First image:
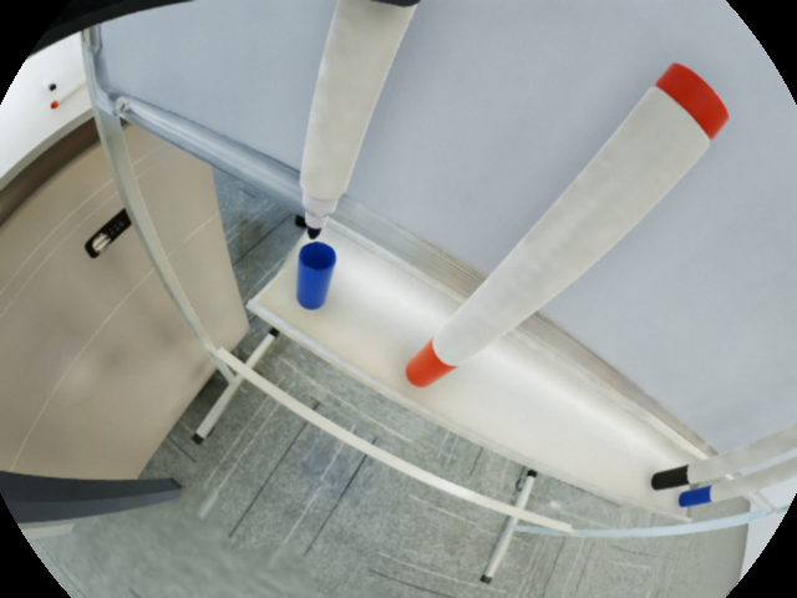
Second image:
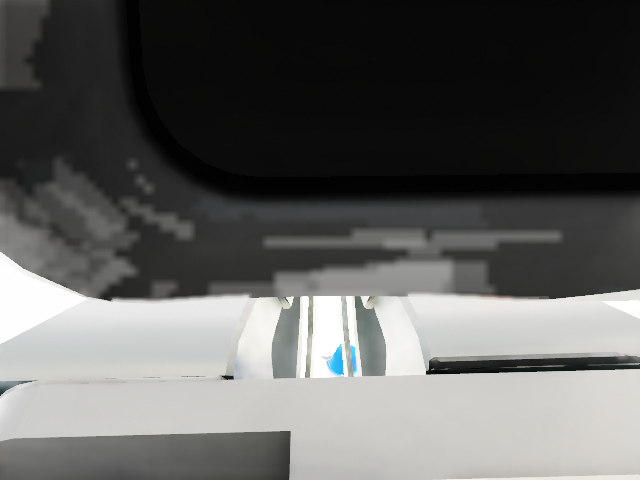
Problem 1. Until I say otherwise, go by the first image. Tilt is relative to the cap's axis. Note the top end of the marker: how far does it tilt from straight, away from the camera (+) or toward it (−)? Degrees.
-2.5°

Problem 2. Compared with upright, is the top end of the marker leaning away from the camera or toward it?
toward

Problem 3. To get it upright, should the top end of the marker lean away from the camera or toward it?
away

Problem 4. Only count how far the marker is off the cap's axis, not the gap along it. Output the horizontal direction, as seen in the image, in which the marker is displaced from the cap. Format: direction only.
left

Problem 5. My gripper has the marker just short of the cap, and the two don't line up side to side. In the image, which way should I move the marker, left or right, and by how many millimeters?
Right, 2.0 mm

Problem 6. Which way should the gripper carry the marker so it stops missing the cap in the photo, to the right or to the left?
It should carry it to the right.

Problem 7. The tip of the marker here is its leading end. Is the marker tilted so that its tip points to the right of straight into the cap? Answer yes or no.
no

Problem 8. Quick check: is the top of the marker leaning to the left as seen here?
No.

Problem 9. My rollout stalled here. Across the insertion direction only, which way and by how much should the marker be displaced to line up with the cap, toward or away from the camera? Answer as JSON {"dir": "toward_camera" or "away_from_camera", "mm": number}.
{"dir": "toward_camera", "mm": 4.4}

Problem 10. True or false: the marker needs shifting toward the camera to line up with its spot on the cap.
True
